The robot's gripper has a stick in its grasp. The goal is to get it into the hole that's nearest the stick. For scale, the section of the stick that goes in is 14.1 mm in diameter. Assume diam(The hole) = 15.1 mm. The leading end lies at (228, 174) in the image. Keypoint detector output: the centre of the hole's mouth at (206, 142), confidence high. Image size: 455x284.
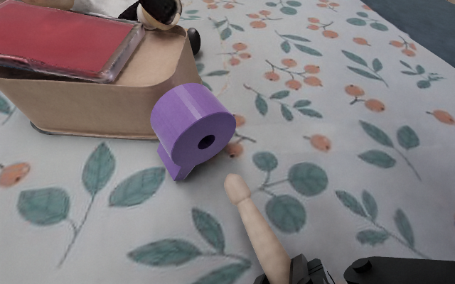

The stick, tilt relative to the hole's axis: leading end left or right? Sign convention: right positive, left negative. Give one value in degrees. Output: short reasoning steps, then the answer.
Leading end at (228, 174)
50 mm back along its center line: (272, 255)
If it were straight, that would be at (284, 247)
The difference has a component of 13.5 px left
At about 1.91 px/mm, that's 13.5 / 1.91 = 7.1 mm
Its back end leans asin(7.1 / 50) = 8° that way, so its leading end points right
Final answer: 8
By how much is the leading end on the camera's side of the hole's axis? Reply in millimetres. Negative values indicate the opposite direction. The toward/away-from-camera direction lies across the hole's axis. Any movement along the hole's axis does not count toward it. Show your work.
Leading end at (228, 174), hole at (206, 142)
Gap along the axis ≈ 31.6 mm
Pushed straight in, it lands at (203, 140)
Its miss has a component of 3.2 px toward the camera
Scale that way ≈ 0.69 px/mm
Offset = 3.2 / 0.69 = 4.6 mm
Final answer: 4.6
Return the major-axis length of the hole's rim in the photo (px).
20 px
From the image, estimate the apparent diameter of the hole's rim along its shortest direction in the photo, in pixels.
10 px
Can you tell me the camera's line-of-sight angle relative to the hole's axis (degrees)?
60°
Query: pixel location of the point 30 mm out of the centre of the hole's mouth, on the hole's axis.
(230, 173)
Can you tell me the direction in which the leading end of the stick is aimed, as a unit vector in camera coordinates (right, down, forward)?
[-0.46, -0.78, 0.41]
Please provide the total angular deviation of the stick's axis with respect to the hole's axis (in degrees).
8°
